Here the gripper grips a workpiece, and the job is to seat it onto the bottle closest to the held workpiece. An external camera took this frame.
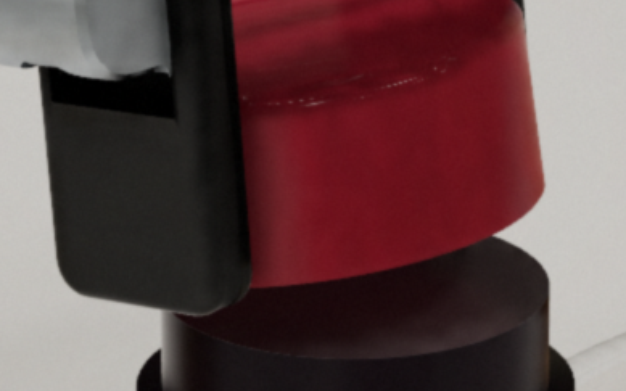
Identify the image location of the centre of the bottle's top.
(354, 283)
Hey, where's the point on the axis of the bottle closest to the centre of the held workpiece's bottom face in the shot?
(354, 226)
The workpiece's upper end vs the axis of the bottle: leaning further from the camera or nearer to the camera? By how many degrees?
further, 5 degrees
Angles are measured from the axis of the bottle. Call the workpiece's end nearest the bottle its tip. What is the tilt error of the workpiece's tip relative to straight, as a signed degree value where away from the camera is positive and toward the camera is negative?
-5°
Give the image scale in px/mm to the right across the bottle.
9.3
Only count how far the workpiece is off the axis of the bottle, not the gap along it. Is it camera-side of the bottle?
No.
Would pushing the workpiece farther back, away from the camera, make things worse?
Yes
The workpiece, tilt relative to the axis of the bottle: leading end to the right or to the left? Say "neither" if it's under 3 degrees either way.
right
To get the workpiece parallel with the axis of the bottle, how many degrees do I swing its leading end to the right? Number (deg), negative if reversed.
-7
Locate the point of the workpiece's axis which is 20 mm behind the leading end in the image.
(292, 38)
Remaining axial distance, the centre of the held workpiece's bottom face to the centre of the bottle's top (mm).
7 mm
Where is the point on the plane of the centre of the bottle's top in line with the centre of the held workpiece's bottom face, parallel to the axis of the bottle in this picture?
(318, 273)
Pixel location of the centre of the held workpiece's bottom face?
(317, 216)
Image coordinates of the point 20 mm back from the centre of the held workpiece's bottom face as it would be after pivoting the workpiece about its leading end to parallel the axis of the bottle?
(315, 40)
